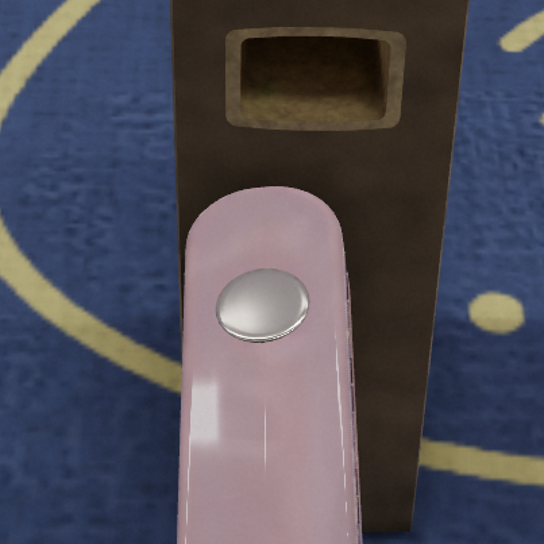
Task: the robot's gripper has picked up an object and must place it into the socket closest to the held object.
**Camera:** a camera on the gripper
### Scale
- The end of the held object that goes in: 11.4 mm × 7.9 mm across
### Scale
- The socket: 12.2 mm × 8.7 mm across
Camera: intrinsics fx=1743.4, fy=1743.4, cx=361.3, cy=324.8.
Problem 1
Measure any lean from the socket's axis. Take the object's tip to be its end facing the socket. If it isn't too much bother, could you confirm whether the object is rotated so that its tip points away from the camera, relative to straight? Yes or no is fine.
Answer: No
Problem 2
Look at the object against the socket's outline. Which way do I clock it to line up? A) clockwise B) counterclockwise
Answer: A
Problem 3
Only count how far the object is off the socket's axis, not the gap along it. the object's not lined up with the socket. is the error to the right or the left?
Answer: to the left
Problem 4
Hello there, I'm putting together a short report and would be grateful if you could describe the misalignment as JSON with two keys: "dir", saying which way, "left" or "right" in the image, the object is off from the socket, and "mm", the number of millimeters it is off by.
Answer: {"dir": "left", "mm": 3.9}
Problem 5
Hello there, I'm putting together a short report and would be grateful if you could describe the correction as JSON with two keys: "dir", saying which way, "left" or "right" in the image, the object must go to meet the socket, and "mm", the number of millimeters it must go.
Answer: {"dir": "right", "mm": 3.9}
